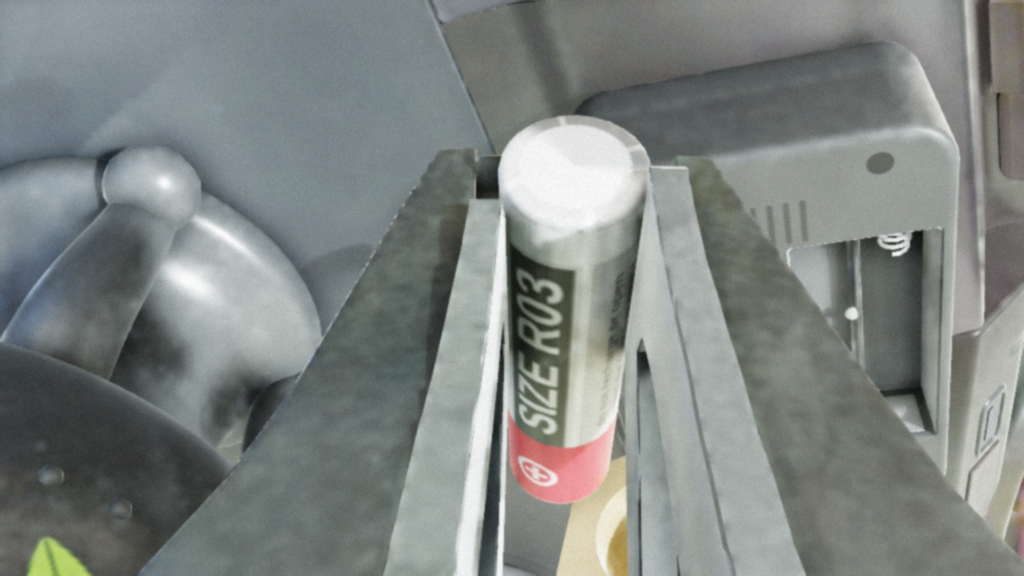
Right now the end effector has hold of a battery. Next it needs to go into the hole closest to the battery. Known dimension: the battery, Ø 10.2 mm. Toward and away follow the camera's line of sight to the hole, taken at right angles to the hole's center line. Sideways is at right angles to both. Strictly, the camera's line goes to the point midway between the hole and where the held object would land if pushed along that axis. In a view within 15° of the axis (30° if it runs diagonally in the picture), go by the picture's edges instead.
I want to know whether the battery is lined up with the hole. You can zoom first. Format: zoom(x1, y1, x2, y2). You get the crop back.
zoom(370, 106, 840, 576)
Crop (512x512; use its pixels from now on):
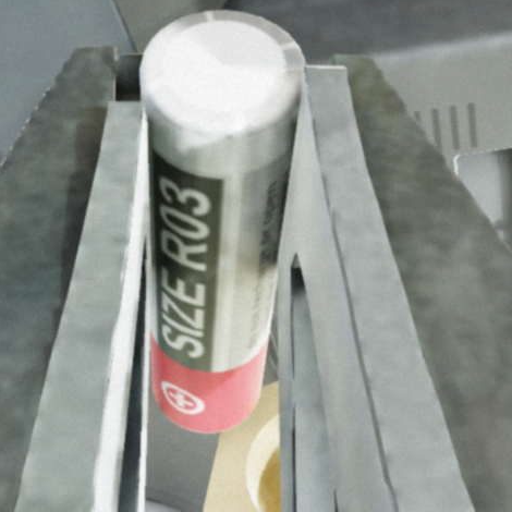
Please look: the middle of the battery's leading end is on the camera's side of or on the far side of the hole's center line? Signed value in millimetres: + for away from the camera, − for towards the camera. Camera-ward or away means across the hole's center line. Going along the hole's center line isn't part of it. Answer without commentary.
8.2
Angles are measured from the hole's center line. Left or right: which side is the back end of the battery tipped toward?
Right
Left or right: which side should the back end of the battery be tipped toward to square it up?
Left
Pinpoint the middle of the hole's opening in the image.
(315, 468)
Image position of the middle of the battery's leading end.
(206, 390)
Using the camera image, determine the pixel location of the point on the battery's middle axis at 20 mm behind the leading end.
(212, 278)
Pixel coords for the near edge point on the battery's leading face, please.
(227, 435)
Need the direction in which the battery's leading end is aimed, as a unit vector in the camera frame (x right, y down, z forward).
[0.02, 0.59, 0.81]
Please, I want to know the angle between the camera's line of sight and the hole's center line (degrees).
22.3
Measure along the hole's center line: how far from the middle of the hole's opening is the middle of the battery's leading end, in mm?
8.7 mm
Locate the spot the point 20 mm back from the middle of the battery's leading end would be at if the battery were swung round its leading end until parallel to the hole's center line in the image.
(145, 285)
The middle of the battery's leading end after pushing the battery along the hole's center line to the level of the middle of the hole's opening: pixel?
(226, 426)
